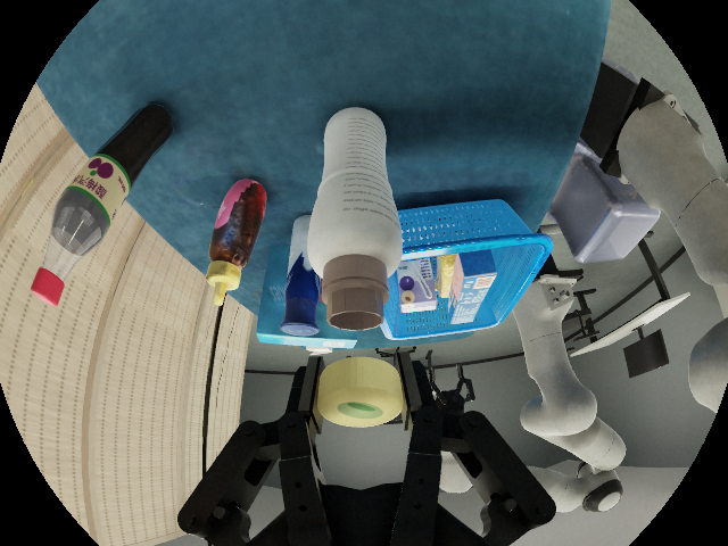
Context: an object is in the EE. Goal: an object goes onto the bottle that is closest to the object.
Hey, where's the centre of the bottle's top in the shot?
(355, 321)
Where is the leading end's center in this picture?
(359, 380)
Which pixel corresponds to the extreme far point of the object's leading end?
(360, 399)
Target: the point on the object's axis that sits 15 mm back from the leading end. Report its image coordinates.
(360, 405)
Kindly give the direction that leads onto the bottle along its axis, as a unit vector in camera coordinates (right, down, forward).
[-0.02, -0.86, 0.51]
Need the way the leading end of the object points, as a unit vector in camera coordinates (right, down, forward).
[-0.03, -0.53, 0.85]
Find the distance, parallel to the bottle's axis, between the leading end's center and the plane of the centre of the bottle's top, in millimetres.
36.5 mm
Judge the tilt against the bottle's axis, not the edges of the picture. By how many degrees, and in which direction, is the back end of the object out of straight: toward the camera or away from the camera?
27°, toward the camera
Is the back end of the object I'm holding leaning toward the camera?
Yes.
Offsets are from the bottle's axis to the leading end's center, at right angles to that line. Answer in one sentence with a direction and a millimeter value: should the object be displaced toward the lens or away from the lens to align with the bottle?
It should be displaced 11.8 mm away from the lens.
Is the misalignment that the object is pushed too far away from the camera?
No
